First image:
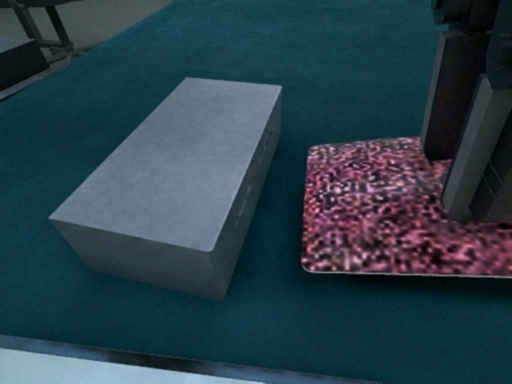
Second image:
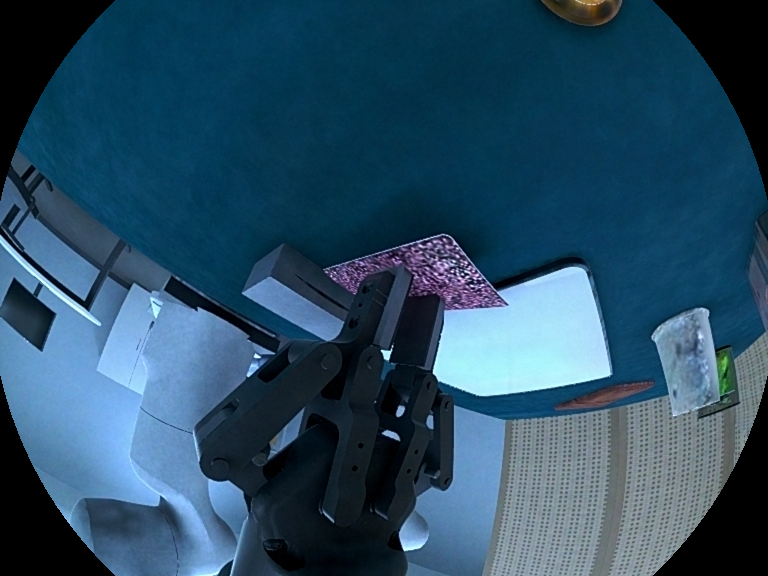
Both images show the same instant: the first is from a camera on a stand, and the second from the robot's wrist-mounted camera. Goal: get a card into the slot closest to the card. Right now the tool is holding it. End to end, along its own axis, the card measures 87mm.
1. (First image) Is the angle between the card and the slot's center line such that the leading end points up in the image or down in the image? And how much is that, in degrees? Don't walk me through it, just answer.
Down, 12°

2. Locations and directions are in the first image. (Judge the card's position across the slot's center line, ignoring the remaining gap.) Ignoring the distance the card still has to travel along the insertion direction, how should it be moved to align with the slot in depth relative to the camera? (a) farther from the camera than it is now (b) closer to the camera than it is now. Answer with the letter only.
a

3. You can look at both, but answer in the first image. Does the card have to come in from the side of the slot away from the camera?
No

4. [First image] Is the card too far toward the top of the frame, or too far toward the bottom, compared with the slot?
Too far toward the bottom

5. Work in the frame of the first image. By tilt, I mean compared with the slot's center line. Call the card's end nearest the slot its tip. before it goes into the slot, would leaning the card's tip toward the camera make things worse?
no

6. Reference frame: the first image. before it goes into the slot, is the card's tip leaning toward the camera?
no
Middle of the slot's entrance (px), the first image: (258, 165)
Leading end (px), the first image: (305, 194)
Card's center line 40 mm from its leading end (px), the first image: (442, 187)
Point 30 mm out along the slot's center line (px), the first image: (345, 178)
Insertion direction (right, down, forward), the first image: [-0.97, -0.16, 0.19]
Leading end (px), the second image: (357, 294)
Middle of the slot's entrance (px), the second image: (329, 298)
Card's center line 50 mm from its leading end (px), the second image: (417, 286)
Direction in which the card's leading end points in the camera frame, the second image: [-0.66, 0.10, 0.74]
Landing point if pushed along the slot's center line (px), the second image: (338, 300)
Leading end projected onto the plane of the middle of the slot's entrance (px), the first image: (253, 185)
